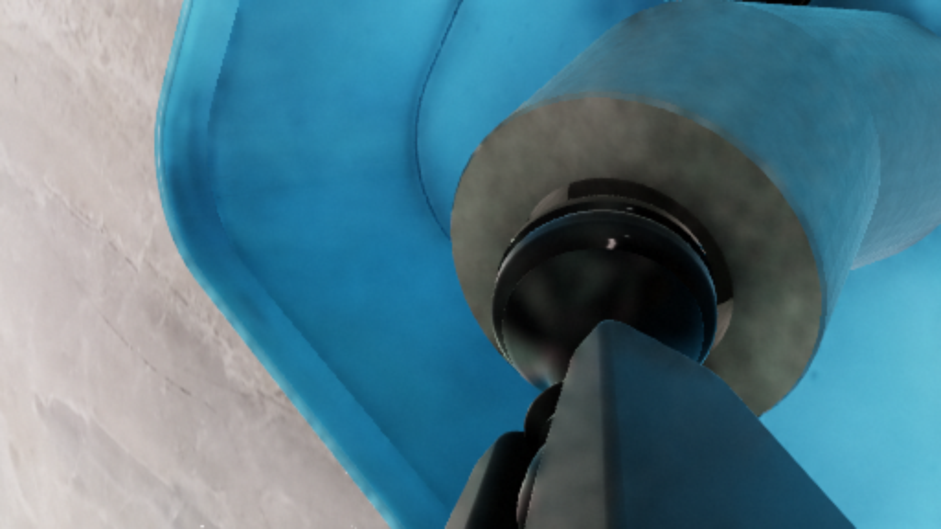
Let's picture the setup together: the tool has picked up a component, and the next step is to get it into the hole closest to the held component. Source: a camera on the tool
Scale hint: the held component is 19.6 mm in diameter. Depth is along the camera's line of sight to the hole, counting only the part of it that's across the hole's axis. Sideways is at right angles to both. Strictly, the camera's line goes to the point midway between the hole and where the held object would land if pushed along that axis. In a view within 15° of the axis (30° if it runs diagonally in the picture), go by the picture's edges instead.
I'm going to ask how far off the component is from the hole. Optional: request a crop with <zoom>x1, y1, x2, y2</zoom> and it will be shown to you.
<zoom>490, 70, 860, 440</zoom>
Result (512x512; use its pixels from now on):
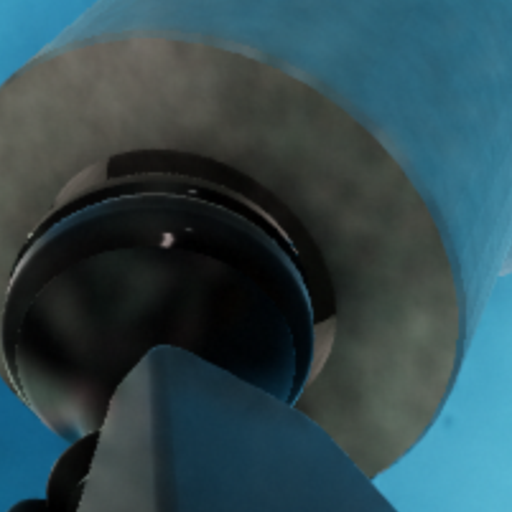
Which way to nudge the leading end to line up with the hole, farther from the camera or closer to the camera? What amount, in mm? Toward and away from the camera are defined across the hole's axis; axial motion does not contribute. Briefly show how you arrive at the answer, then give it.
Leading end at (158, 296), hole at (180, 290)
Gap along the axis ≈ 3.5 mm
Pushed straight in, it lands at (177, 270)
Its miss has a component of 14.2 px closer to the camera
Scale that way ≈ 11.73 px/mm
Offset = 14.2 / 11.73 = 1.2 mm
So: farther, 1.2 mm
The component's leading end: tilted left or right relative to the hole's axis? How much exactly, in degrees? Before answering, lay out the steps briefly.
Leading end at (158, 296)
10 mm back along its center line: (151, 389)
If it were straight, that would be at (97, 378)
The difference has a component of 50.2 px right
At about 16.68 px/mm, that's 50.2 / 16.68 = 3.0 mm
Its tail end leans asin(3.0 / 10) = 17° that way, so its leading end points left
So: left, 17°
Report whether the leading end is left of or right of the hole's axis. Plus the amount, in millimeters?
left, 1.0 mm
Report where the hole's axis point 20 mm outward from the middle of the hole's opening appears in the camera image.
(57, 461)
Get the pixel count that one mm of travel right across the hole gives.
14.8
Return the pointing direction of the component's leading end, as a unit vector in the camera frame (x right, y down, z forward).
[0.14, -0.54, 0.83]
